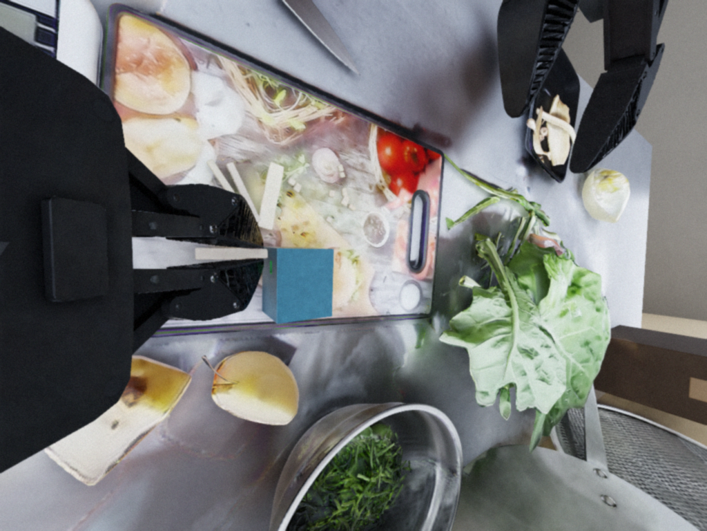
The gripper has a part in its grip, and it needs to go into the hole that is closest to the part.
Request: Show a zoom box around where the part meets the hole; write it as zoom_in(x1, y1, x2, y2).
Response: zoom_in(190, 210, 290, 310)
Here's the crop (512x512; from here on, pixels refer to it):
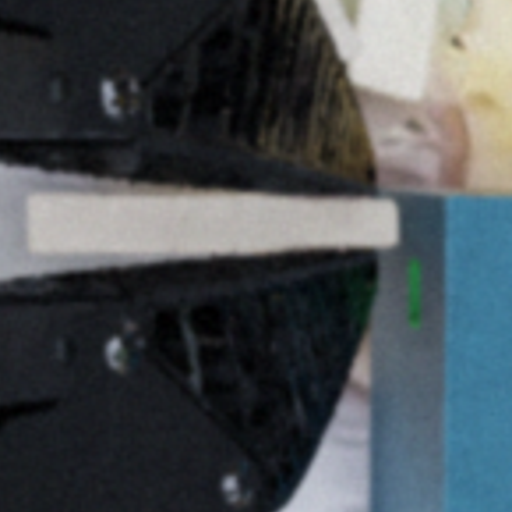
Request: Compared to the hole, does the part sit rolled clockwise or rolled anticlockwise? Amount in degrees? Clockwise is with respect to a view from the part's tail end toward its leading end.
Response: Hard to tell from this view: probably between 3 degrees anticlockwise and 36 degrees anticlockwise. I'd look again from closer, or from another side.
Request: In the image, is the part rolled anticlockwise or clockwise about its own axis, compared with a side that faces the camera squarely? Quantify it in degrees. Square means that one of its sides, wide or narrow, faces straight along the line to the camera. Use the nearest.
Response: Can't tell exactly from this view: probably between 17 degrees clockwise and 16 degrees anticlockwise. A closer look or another angle would help.
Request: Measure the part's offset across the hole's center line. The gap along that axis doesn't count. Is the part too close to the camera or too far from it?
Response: Too far
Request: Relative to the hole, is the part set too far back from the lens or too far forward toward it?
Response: Too far back from the lens, 4.3 mm.
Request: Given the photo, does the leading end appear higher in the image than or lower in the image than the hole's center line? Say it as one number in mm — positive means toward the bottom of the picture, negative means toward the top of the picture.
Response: -9.9
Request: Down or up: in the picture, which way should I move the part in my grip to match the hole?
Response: down
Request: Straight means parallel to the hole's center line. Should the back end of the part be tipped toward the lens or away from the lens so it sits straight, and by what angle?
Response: Toward the lens, 3°
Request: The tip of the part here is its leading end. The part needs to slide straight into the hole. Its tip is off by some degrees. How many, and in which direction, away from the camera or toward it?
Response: 3 degrees, toward the camera.
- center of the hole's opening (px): (414, 293)
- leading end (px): (395, 224)
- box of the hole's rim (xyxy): [409, 264, 419, 323]
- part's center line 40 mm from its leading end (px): (81, 223)
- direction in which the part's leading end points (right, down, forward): [0.87, -0.02, 0.50]
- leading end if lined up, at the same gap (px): (405, 293)
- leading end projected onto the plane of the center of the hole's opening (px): (404, 224)
